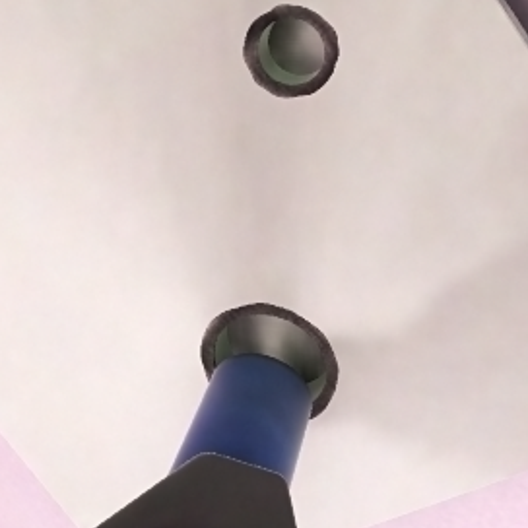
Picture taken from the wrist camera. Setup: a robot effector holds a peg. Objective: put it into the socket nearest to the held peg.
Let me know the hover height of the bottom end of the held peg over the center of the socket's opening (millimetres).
2.7 mm

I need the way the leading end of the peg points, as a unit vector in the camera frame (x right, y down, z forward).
[0.28, -0.43, 0.86]

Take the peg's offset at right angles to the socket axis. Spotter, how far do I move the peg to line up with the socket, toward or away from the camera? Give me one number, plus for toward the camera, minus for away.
+3.2 mm

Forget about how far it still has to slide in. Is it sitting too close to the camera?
No

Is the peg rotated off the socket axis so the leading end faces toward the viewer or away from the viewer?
Toward

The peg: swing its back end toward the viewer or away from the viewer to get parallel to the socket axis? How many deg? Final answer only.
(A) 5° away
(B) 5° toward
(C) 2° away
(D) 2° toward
B

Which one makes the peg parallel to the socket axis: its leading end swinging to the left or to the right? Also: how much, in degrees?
Right, 2°

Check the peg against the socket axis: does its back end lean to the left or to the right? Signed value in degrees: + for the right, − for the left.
2

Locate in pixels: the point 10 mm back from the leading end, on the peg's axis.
[244, 439]

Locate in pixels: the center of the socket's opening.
[268, 366]

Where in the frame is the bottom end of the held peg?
[261, 393]

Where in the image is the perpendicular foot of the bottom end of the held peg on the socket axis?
[264, 375]

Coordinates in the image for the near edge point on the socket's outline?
[287, 320]

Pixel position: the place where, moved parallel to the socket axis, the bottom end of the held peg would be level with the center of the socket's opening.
[265, 383]

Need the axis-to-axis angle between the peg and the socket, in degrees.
5°
